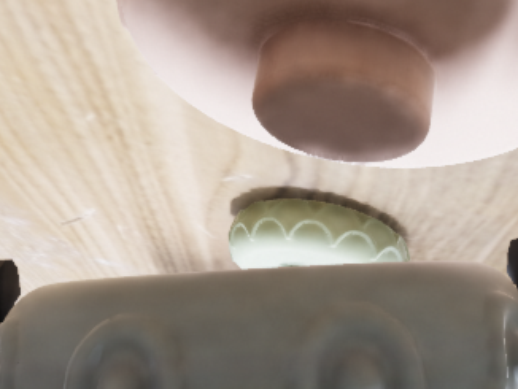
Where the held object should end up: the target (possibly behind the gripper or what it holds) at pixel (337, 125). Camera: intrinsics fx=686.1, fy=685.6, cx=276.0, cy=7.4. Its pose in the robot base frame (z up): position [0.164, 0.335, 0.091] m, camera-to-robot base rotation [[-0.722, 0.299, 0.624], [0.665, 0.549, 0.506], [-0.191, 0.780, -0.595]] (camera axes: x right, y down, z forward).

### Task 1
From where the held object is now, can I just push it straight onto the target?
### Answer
Not yet. Swing the held object's tail end 14 degrees left and 15 degrees to the near side, pivoting on its leading end. Move the held object 6 mm right and 3 mm to the far side. Then push it straight on.
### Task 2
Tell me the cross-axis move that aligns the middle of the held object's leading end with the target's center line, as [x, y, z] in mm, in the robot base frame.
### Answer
[-2.4, 6.2, 0.0]
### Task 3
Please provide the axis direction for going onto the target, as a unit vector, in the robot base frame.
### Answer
[0.00, 0.00, -1.00]
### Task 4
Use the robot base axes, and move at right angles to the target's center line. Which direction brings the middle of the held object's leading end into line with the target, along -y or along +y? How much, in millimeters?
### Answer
6 mm +y
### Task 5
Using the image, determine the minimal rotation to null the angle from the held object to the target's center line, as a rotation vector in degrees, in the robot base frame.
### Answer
[20, 0, 0]
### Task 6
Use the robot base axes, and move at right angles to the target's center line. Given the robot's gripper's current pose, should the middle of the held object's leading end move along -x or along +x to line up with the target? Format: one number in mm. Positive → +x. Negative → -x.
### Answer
-2
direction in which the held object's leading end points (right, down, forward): [-0.05, -0.92, 0.38]
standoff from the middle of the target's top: 23 mm
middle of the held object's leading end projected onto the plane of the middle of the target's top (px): (296, 108)
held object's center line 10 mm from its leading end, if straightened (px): (245, 363)
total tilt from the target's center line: 20 degrees
